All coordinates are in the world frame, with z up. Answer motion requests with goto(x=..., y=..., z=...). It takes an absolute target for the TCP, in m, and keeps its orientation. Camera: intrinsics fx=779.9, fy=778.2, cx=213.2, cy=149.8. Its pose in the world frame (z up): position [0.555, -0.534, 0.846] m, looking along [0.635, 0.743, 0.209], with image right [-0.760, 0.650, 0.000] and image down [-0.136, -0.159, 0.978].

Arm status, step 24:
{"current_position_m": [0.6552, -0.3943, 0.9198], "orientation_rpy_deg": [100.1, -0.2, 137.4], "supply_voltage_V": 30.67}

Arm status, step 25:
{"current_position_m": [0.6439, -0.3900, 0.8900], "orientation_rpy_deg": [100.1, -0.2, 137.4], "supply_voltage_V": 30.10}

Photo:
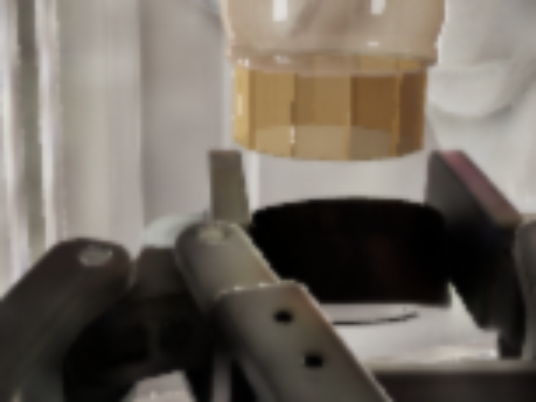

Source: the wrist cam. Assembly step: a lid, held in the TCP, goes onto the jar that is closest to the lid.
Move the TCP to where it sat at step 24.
goto(x=0.6552, y=-0.3943, z=0.9198)
